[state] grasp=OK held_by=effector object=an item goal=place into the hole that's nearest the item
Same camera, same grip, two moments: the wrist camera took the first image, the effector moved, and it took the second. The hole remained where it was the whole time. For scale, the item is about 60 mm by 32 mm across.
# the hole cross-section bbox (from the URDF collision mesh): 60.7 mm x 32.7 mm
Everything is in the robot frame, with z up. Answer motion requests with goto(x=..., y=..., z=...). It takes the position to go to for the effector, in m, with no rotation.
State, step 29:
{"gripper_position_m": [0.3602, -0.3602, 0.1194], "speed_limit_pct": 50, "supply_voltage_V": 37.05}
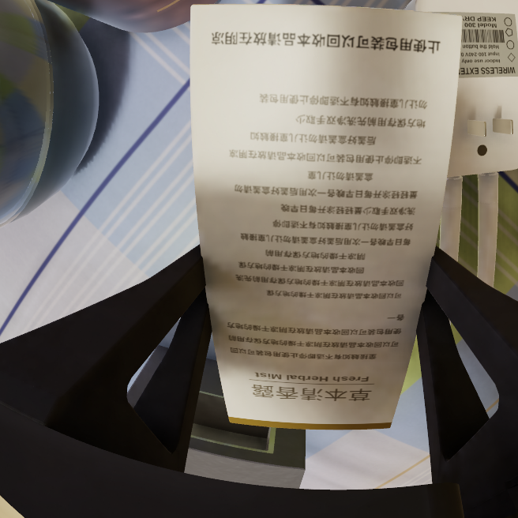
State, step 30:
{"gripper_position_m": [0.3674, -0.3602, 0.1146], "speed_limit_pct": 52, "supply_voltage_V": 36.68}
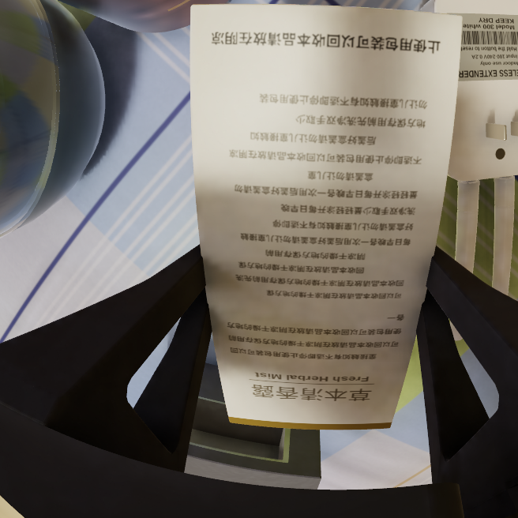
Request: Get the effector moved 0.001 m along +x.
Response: goto(x=0.3684, y=-0.3602, z=0.1146)
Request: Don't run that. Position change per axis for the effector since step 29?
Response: [0.0072, 0.0000, -0.0048]
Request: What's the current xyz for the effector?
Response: [0.3674, -0.3602, 0.1146]
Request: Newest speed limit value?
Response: 52%
